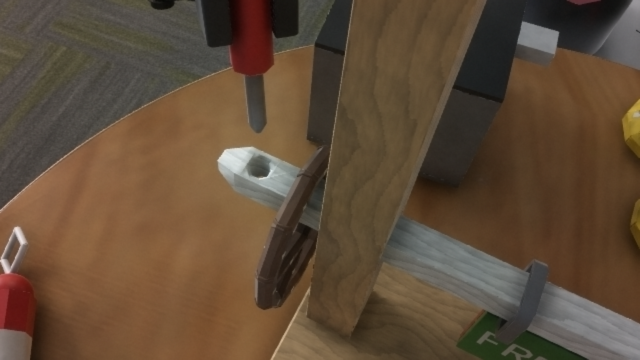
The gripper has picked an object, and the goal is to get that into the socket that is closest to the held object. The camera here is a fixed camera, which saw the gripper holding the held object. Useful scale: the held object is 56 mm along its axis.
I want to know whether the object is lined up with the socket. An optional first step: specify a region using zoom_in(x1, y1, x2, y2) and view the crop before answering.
zoom_in(170, 50, 330, 210)
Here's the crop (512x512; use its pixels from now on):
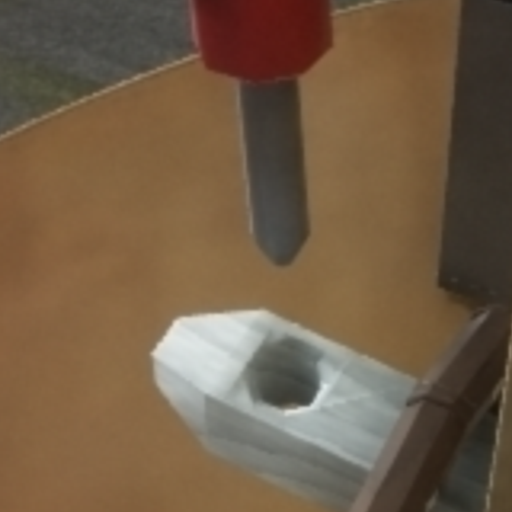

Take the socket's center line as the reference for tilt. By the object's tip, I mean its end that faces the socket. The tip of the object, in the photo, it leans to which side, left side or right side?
right

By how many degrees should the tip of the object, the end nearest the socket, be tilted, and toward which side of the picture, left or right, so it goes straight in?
3° to the left

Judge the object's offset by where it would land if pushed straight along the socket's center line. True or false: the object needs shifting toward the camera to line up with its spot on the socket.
True

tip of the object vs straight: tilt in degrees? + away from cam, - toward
-16°

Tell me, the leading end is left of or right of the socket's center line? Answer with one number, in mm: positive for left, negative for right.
0
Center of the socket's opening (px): [289, 376]
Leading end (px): [282, 261]
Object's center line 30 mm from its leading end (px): [261, 22]
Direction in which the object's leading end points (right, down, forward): [0.00, 0.74, 0.68]
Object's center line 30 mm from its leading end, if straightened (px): [277, 79]
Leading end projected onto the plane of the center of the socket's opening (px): [283, 291]
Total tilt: 17°
